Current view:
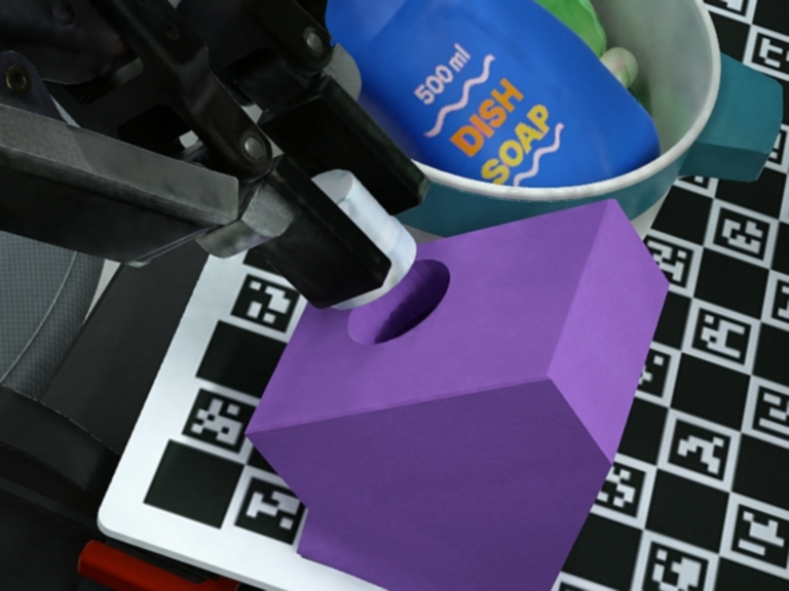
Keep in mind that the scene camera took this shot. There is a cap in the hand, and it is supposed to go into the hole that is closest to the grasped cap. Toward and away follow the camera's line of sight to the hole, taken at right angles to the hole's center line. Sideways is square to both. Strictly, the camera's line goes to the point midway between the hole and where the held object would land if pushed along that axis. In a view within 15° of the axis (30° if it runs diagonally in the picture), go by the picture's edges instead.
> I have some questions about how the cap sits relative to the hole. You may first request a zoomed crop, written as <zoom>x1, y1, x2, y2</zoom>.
<zoom>300, 210, 490, 400</zoom>
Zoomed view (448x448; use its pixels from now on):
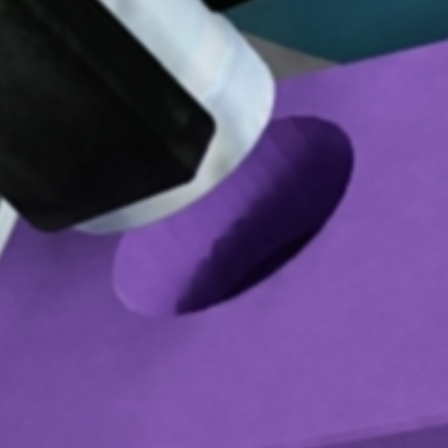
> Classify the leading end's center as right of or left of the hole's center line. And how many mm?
left, 1 mm
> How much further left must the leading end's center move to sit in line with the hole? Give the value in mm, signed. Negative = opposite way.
-1
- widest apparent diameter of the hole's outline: 281 px
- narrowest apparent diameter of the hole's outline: 141 px
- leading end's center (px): [165, 145]
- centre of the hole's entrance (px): [231, 214]
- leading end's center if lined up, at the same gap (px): [189, 157]
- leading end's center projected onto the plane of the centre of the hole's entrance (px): [207, 201]
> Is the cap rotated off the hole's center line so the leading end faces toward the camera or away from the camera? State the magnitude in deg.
away, 2°
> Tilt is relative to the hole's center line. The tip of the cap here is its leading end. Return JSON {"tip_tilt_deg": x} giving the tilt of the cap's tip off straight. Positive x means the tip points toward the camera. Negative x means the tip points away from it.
{"tip_tilt_deg": -2}
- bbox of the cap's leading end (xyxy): [54, 56, 278, 237]
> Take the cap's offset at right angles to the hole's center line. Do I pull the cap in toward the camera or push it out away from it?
Pull it in toward the camera, 5 mm.
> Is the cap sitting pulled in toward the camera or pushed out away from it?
Pushed out away from the camera, 5 mm.
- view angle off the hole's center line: 60°
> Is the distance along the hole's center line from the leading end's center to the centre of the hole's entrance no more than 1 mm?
no
